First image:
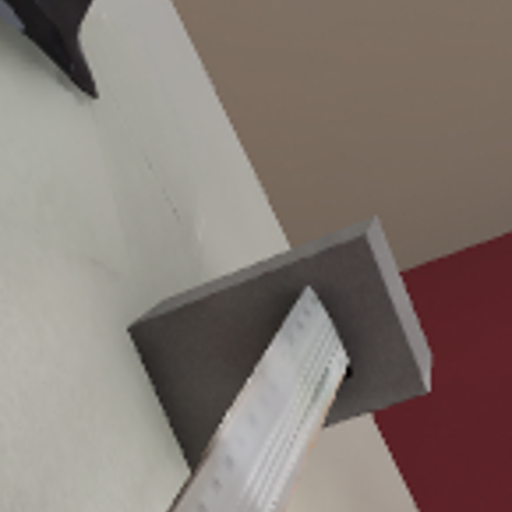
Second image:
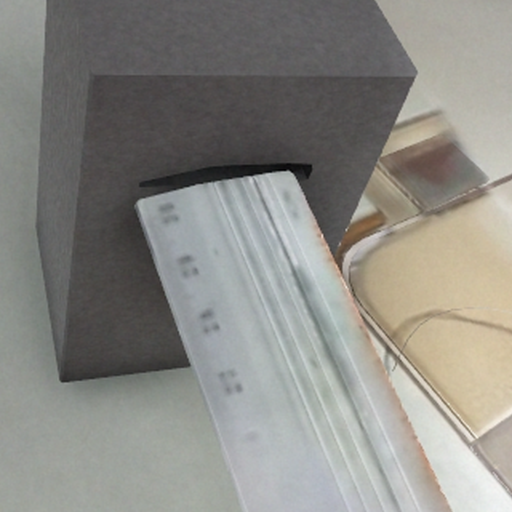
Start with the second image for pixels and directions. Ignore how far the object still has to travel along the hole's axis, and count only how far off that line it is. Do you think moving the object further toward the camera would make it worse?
Yes
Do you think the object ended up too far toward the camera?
Yes
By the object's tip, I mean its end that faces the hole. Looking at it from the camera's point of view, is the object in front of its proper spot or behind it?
front
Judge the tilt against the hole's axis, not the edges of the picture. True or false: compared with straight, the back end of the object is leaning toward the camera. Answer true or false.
false
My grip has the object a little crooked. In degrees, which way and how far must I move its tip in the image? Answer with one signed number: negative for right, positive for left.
-3°
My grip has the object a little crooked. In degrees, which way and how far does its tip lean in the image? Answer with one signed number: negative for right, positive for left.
3°
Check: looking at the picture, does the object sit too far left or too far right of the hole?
Too far left
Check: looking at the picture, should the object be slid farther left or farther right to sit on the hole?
Farther right
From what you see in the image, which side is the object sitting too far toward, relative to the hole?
The left
